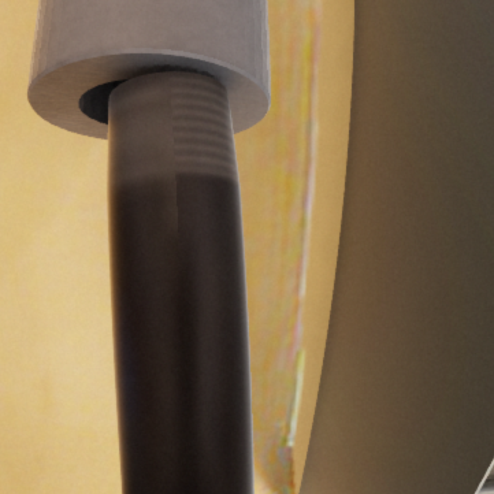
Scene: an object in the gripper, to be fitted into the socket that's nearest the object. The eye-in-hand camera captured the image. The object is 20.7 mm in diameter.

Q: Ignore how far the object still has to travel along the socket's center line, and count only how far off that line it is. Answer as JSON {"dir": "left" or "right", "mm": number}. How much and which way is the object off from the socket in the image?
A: {"dir": "right", "mm": 3.3}
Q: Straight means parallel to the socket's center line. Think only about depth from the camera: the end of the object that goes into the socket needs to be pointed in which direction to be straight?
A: Toward the camera
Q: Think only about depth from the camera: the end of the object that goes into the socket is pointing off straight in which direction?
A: Away from the camera
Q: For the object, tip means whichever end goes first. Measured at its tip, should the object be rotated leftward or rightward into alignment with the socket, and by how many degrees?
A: Rightward, 4.4°
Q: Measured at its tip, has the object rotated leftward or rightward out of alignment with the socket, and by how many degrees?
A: Leftward, 4.4°
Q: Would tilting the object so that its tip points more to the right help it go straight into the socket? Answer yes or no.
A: yes
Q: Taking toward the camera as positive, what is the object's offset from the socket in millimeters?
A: 8.4 mm
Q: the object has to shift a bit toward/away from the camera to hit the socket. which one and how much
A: away, 8.4 mm
